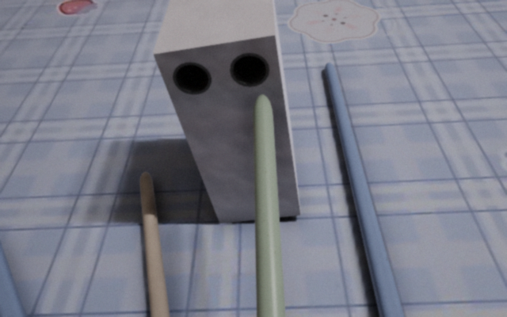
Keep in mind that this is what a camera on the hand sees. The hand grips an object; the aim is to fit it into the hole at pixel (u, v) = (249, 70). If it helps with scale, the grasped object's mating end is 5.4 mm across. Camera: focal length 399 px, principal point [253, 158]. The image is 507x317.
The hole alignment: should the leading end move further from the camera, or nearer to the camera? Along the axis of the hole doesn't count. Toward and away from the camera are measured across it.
nearer
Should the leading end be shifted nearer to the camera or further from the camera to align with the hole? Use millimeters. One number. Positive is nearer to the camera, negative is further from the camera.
+6.9
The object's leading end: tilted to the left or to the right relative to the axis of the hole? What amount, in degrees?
1 degree left
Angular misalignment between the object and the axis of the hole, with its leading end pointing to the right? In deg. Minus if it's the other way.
-1
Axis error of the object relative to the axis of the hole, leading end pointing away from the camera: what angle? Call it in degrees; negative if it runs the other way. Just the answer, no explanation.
-14
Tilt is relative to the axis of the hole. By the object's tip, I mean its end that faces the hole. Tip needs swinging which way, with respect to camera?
Away from the camera.
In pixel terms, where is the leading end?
[262, 95]
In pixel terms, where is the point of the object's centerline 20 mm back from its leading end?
[264, 158]
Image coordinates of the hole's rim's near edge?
[249, 55]
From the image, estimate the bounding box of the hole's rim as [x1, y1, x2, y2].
[233, 55, 266, 84]
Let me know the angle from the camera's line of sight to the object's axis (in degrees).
50
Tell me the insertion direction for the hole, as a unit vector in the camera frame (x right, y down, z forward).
[0.00, -0.71, 0.70]
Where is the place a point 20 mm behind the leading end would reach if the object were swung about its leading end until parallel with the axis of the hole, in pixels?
[263, 146]
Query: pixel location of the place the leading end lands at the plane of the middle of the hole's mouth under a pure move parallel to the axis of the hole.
[262, 92]
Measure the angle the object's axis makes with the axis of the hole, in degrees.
14
